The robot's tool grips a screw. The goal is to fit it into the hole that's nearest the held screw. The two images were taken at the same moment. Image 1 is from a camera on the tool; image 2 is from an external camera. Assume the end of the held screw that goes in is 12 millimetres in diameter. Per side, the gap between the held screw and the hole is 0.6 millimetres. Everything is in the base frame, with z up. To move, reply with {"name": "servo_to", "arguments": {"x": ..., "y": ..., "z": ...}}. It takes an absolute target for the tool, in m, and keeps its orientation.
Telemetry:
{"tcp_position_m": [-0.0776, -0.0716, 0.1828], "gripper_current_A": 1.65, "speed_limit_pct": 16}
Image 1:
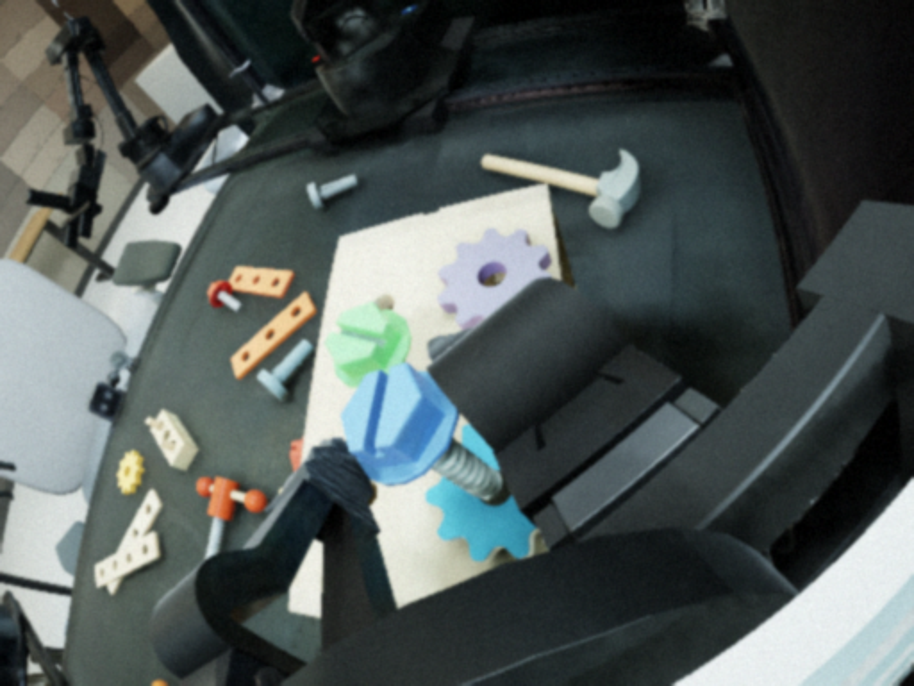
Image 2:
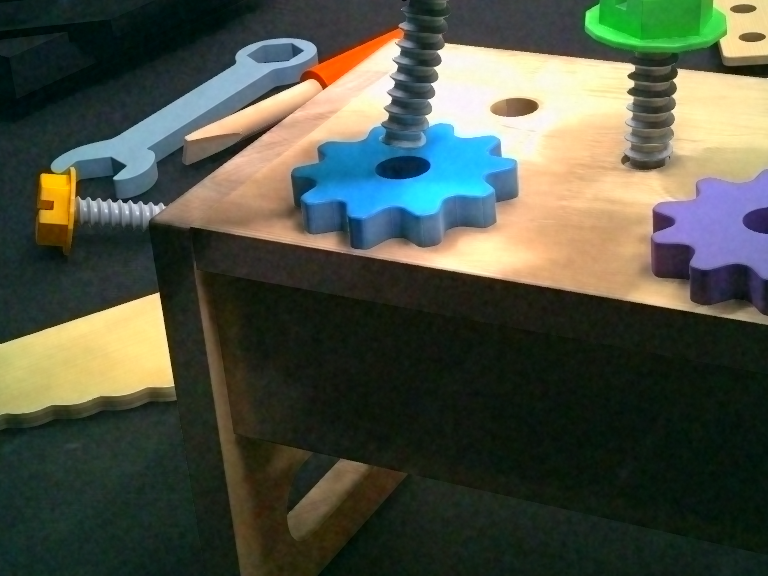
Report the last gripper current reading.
1.65 A
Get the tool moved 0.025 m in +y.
{"name": "servo_to", "arguments": {"x": -0.0776, "y": -0.0466, "z": 0.1828}}
